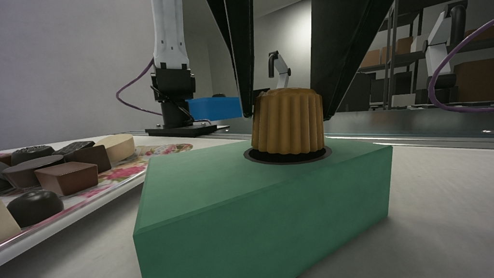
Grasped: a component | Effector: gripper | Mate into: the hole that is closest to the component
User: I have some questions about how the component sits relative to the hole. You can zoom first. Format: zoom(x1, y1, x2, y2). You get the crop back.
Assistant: zoom(200, 60, 350, 210)
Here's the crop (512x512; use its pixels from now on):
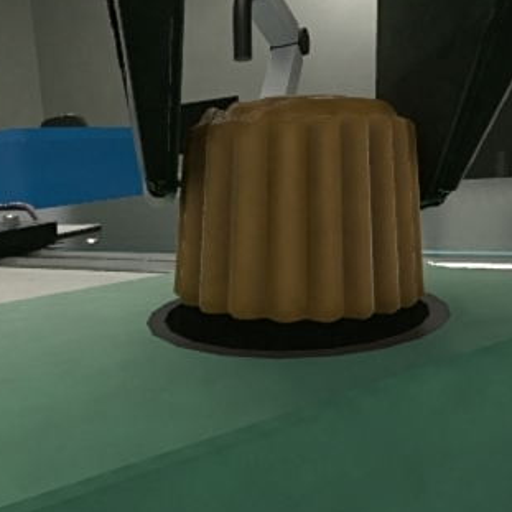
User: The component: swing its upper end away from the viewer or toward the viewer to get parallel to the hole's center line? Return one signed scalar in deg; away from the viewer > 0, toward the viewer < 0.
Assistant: -1
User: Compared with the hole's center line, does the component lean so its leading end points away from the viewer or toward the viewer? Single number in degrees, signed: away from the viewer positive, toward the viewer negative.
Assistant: -1
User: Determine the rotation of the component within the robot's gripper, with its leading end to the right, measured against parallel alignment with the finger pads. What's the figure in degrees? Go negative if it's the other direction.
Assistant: 0
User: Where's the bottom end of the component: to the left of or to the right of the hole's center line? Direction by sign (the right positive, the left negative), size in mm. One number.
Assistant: 0.4
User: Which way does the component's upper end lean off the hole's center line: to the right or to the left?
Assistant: right
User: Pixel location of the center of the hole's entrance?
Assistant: (292, 308)
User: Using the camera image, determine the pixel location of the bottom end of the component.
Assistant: (294, 290)
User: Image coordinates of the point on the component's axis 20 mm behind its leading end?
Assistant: (296, 118)
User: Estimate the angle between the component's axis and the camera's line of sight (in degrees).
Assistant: 78°
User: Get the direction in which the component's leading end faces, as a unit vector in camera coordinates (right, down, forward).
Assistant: [0.03, 0.98, 0.18]
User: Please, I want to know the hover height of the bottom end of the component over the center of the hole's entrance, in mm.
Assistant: 1.7 mm
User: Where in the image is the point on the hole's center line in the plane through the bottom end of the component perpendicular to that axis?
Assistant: (291, 294)
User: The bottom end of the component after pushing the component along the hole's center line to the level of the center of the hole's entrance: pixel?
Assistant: (295, 304)
